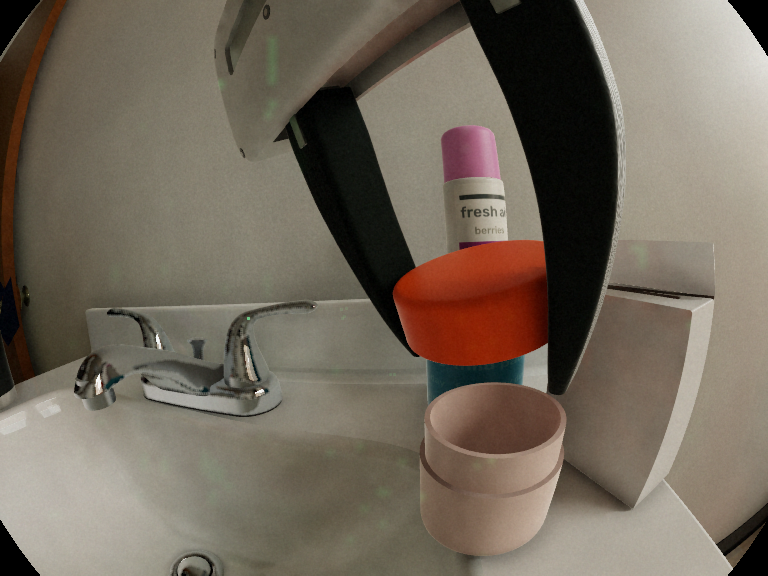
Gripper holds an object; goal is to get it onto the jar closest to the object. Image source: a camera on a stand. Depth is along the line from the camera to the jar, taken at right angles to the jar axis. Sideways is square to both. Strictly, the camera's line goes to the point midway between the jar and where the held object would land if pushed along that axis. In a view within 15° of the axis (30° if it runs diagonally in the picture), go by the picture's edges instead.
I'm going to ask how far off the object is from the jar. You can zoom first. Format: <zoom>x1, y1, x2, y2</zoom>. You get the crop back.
<zoom>300, 210, 660, 570</zoom>
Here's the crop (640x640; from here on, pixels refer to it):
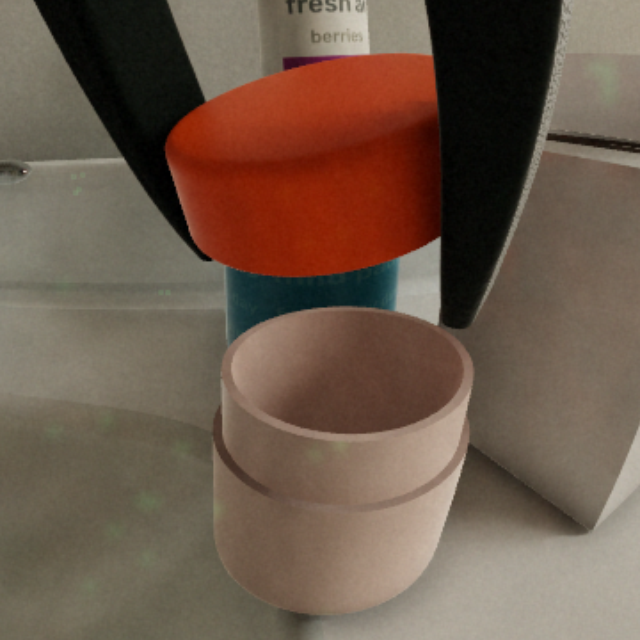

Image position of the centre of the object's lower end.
(334, 188)

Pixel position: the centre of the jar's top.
(348, 361)

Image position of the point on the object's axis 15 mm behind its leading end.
(318, 111)

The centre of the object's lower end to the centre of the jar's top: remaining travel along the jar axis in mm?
34.6 mm

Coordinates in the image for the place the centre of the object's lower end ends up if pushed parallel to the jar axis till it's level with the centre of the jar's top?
(329, 354)

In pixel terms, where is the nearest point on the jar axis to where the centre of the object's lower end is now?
(356, 191)

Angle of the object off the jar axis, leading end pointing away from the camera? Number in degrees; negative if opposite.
+13

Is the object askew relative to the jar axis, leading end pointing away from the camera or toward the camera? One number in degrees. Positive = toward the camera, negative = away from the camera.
-13

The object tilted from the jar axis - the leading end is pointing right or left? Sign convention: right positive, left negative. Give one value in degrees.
+10

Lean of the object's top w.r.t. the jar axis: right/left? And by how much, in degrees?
left, 10 degrees

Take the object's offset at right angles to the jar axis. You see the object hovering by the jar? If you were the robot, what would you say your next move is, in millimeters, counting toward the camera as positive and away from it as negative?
+2.4 mm

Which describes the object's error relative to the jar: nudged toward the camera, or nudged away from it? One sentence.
It's nudged away from the camera.

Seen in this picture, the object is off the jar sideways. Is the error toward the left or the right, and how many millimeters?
Toward the left, 4.0 mm

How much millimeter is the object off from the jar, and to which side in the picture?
4.0 mm to the left
